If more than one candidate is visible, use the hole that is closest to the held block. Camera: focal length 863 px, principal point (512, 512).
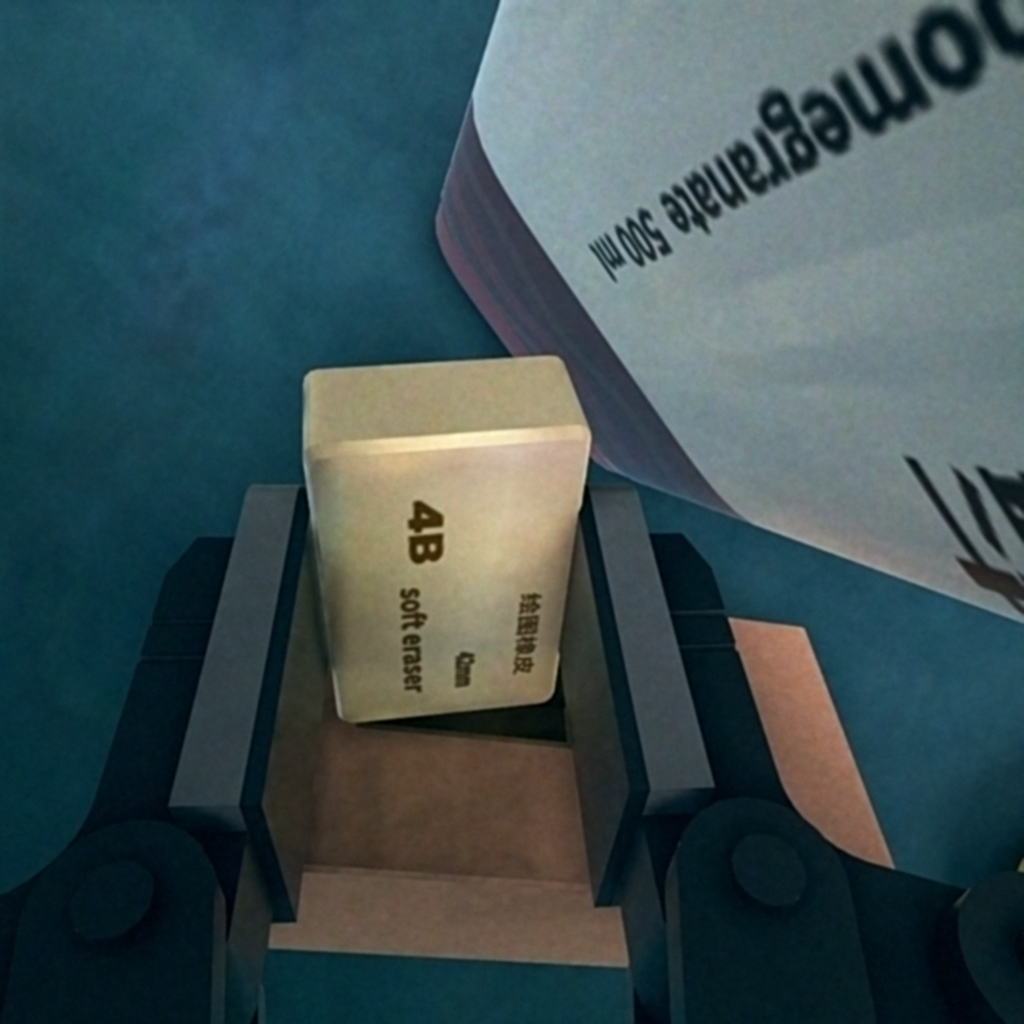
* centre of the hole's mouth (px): (489, 677)
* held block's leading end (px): (444, 676)
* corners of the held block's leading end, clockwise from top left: (338, 648), (535, 627), (554, 705), (341, 731)
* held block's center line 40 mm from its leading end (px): (439, 429)
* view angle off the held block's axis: 36 degrees
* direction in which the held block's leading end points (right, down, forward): [-0.04, 0.73, 0.68]
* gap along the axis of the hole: 0.44 cm
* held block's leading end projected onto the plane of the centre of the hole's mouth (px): (438, 696)
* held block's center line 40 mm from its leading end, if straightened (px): (513, 431)
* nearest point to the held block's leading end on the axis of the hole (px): (495, 657)
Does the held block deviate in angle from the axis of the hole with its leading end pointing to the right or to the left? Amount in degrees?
right, 10 degrees
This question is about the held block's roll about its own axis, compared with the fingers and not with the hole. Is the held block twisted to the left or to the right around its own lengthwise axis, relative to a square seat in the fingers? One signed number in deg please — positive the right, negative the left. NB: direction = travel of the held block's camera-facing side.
6
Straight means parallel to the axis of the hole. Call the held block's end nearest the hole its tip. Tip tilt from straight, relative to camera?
4° away from the camera.
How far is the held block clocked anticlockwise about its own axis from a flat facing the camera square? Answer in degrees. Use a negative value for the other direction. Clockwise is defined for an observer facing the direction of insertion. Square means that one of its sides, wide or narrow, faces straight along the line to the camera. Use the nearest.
6
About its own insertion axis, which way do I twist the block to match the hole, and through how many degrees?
Clockwise, through 8 degrees.
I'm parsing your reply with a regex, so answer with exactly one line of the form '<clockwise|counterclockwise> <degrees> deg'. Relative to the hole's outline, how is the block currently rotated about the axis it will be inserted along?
counterclockwise 8 deg
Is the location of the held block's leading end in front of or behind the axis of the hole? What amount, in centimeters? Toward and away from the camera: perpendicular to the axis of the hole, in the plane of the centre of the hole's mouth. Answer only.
in front, 0.57 cm
